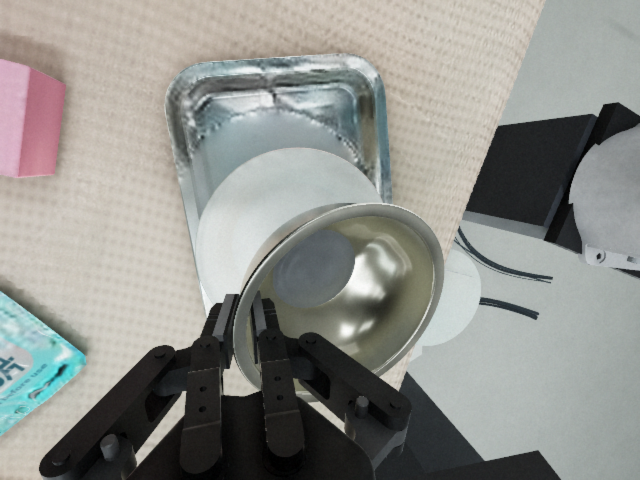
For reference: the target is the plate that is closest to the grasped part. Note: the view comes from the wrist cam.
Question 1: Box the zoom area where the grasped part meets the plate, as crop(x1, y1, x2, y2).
crop(80, 30, 470, 420)
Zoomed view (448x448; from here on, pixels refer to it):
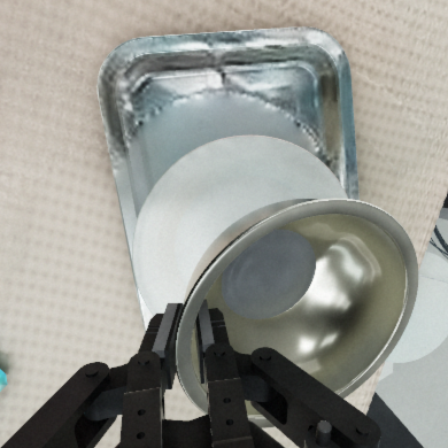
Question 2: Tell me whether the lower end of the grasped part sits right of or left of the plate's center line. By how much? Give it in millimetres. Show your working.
Leading end at (269, 275), plate at (253, 253)
Gap along the axis ≈ 81.3 mm
Pushed straight in, it lands at (245, 246)
Its miss has a component of 8.0 px left
Scale that way ≈ 1.22 px/mm
Offset = 8.0 / 1.22 = 6.6 mm
So: Left, 6.6 mm
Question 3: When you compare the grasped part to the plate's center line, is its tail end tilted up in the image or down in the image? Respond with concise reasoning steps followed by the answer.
Leading end at (269, 275)
50 mm back along its center line: (307, 323)
If it were straight, that would be at (294, 304)
The difference has a component of 21.6 px down in the image
At about 1.86 px/mm, that's 21.6 / 1.86 = 11.6 mm
Its tail end leans asin(11.6 / 50) = 13° that way, so its leading end points up in the image
So: Down
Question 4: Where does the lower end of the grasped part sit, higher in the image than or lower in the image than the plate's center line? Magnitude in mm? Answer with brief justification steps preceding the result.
Leading end at (269, 275), plate at (253, 253)
Gap along the axis ≈ 81.3 mm
Pushed straight in, it lands at (245, 246)
Its miss has a component of 8.1 px up in the image
Scale that way ≈ 1.21 px/mm
Offset = 8.1 / 1.21 = 6.7 mm
So: Higher, 6.7 mm
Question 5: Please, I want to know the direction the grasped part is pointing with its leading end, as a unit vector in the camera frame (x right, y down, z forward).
[-0.40, -0.42, 0.81]
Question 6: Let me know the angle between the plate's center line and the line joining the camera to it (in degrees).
18°
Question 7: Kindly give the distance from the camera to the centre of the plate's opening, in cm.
33.0 cm
